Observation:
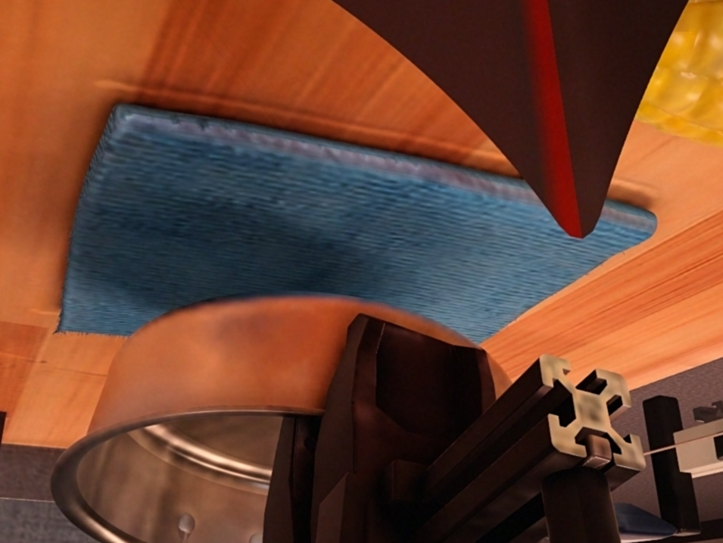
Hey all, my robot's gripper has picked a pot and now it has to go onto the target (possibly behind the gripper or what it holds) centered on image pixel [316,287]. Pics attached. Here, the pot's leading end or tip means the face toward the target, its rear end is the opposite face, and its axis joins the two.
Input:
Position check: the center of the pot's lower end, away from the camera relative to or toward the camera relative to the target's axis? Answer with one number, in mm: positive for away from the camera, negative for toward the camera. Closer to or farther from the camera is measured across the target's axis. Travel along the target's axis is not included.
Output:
1

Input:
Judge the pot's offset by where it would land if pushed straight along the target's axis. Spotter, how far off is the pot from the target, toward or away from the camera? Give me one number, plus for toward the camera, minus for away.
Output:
-1 mm

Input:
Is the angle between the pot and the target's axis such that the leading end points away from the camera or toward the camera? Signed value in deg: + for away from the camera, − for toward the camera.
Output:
12.3

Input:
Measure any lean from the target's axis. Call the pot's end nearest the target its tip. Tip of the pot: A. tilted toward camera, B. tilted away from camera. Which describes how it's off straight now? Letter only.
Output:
B

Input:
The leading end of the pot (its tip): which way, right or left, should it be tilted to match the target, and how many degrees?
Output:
Left, 4.6°

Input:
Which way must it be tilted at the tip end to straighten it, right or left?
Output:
left

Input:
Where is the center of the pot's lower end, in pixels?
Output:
(314, 399)

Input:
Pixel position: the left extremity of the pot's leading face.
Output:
(123, 383)

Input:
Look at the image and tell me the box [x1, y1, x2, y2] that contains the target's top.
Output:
[54, 110, 667, 376]

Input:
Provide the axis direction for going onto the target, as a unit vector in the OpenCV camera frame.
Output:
[0.00, -0.91, 0.42]

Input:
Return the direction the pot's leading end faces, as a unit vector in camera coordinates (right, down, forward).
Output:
[0.07, -0.79, 0.60]

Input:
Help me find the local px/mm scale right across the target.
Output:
4.2

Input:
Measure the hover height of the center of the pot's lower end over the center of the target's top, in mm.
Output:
27

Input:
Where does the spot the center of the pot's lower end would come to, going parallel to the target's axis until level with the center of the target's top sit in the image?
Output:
(316, 289)
